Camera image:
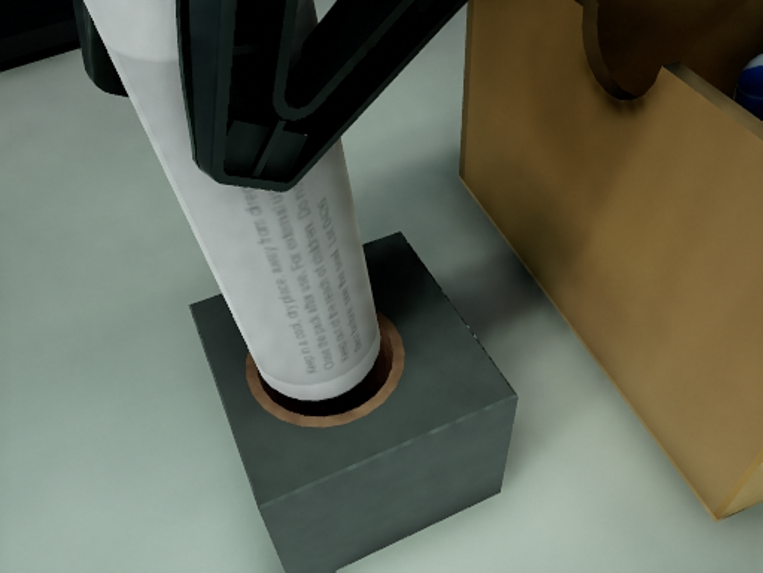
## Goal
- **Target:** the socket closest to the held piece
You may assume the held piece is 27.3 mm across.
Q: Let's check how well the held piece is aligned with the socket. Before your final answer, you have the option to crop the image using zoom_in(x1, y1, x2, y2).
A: zoom_in(170, 130, 550, 510)
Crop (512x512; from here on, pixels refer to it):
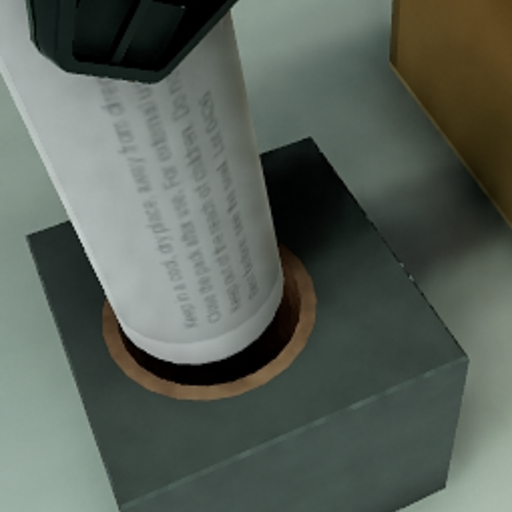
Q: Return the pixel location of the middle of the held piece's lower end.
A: [202, 296]
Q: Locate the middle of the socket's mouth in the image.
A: [209, 306]
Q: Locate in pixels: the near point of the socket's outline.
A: [223, 384]
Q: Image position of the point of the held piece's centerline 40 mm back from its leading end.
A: [145, 123]
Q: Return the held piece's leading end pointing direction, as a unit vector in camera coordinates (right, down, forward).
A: [0.11, 0.63, 0.77]
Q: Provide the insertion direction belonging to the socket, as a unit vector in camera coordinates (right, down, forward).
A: [0.05, 0.68, 0.74]
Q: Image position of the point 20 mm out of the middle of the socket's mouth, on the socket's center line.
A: [194, 224]
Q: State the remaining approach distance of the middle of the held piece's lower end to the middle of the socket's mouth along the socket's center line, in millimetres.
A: 1.2 mm
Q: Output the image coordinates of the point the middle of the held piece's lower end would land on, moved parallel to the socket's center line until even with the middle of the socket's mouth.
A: [202, 300]
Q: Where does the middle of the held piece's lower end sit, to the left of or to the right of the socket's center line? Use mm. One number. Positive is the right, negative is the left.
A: -0.8
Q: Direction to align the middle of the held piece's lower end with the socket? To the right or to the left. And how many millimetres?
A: Right, 0.8 mm
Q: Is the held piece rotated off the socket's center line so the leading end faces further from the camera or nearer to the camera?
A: Further
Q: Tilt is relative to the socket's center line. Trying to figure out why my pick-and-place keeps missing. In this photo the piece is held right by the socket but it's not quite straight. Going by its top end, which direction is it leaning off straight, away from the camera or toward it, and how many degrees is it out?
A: Toward the camera, 2.3°
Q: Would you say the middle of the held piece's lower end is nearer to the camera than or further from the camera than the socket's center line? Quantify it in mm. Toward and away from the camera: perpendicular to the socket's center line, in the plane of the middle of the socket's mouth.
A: Further, 1.4 mm
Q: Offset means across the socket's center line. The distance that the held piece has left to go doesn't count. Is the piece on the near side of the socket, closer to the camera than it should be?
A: No
